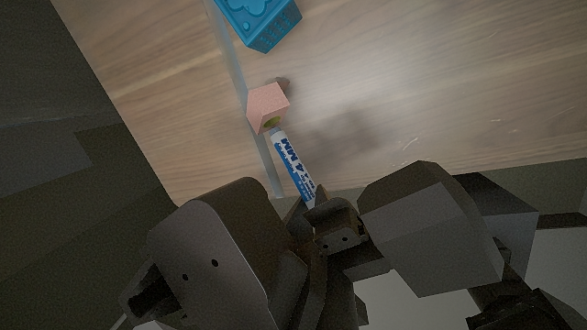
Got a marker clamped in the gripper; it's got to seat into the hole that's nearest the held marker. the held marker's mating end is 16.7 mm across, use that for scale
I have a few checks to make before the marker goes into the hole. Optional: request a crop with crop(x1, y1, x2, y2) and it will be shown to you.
crop(230, 90, 330, 190)
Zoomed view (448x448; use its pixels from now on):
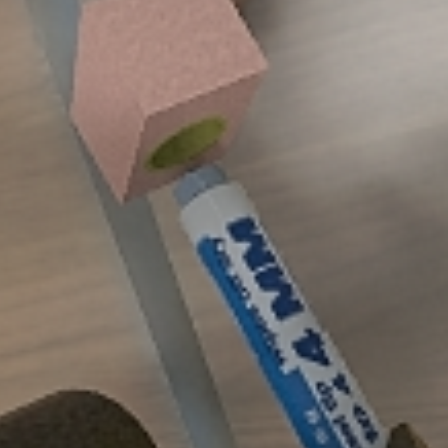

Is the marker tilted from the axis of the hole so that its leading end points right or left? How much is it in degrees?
Right, 1°
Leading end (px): (190, 168)

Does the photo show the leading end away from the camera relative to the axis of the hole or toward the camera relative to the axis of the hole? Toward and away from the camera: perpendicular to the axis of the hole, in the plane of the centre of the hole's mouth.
Away
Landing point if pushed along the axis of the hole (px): (187, 162)
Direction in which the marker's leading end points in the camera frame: [-0.49, -0.86, 0.15]

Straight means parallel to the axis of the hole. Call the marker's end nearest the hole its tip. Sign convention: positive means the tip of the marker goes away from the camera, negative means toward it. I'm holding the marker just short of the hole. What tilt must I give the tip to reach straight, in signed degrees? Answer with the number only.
-5

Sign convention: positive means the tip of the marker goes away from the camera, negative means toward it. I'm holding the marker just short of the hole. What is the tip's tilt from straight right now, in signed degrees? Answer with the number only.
5
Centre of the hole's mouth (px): (186, 145)
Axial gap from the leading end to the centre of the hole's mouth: 2 mm
